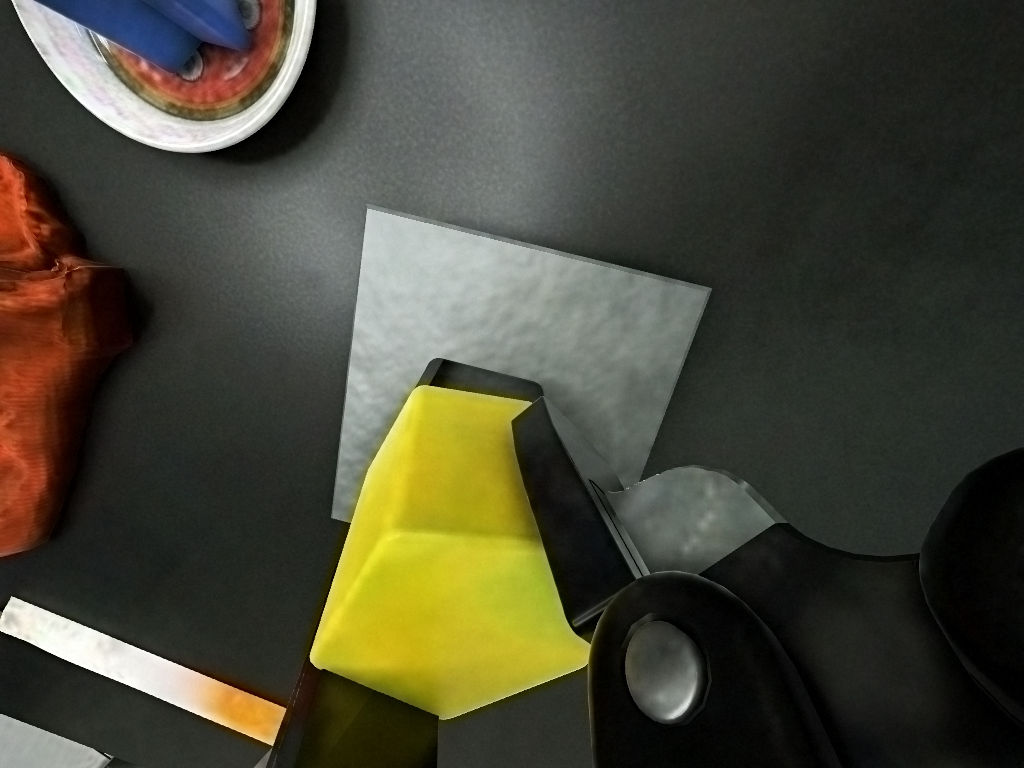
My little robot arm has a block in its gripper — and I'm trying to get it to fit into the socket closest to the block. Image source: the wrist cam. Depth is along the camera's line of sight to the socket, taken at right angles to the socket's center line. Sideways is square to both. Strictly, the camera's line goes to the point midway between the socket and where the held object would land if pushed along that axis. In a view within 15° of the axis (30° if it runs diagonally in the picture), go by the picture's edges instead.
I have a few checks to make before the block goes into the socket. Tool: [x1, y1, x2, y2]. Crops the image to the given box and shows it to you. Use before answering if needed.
[250, 250, 730, 730]
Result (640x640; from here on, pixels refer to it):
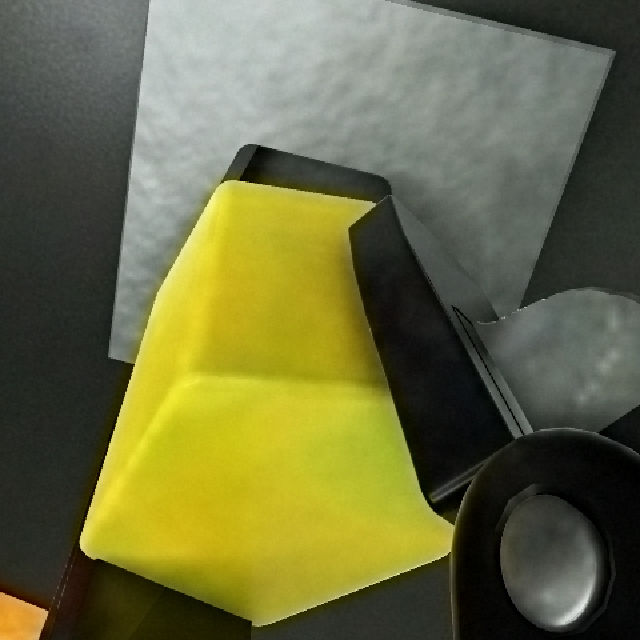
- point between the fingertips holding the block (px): (295, 342)
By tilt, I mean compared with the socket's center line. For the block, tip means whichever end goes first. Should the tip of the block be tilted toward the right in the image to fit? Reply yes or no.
yes
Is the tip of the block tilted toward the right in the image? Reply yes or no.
no
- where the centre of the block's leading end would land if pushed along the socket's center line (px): (297, 251)
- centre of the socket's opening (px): (296, 252)
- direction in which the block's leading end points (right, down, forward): [-0.13, -0.43, 0.89]
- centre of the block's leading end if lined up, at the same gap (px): (282, 282)
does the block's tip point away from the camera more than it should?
no
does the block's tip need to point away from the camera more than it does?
yes
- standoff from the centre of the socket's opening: 12.2 mm
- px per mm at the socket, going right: 5.2
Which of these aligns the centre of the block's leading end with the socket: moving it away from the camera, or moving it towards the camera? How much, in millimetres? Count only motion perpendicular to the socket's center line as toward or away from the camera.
0.4 mm away
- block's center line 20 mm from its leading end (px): (287, 369)
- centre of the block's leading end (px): (284, 280)
